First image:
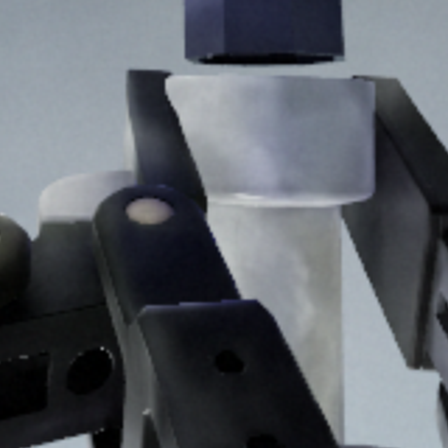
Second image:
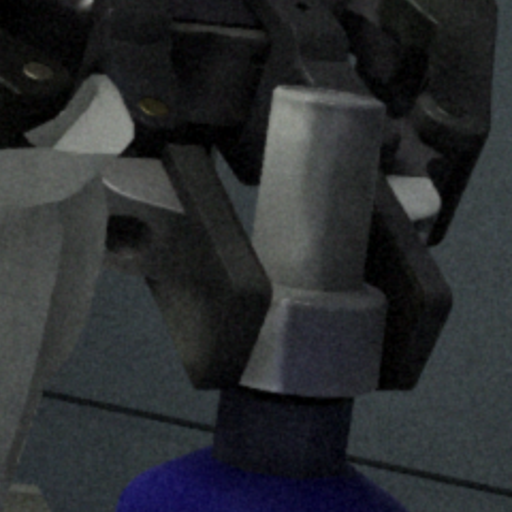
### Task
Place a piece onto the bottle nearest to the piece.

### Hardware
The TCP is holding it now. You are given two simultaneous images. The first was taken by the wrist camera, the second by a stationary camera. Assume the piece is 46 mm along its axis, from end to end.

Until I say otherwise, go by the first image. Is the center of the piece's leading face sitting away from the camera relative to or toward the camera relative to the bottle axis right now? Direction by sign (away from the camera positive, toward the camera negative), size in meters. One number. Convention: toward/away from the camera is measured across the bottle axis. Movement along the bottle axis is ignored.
-0.0002
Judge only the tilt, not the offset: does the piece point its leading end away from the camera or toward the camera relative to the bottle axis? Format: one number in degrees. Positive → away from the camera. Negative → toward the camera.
-2
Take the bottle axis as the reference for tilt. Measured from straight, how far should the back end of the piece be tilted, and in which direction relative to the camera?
2°, toward the camera
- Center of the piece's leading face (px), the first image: (268, 79)
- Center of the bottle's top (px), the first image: (266, 60)
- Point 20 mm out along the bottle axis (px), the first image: (271, 210)
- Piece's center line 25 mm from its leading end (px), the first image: (271, 271)
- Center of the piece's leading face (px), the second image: (291, 374)
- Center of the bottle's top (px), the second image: (289, 390)
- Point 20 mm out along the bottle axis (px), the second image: (305, 271)
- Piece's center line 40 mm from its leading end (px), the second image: (325, 133)
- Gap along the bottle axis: 0.0027 m
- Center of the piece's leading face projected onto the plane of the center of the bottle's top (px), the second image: (289, 390)
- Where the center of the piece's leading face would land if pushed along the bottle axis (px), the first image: (267, 59)
